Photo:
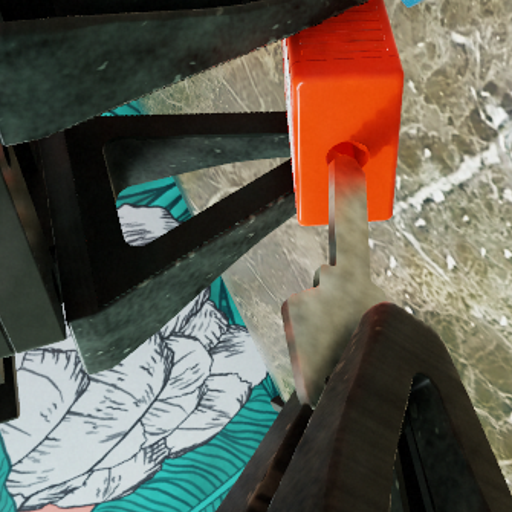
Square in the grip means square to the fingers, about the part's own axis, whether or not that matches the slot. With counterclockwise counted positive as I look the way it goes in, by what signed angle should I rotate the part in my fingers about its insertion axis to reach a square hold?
-8.3°
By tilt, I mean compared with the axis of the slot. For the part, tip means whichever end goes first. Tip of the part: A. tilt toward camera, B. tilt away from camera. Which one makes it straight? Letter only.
A
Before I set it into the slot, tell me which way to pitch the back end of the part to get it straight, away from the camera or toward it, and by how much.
Away from the camera by 1.8°
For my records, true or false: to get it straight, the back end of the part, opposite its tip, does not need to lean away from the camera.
False
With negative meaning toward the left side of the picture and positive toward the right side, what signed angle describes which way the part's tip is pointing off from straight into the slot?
+5.6°
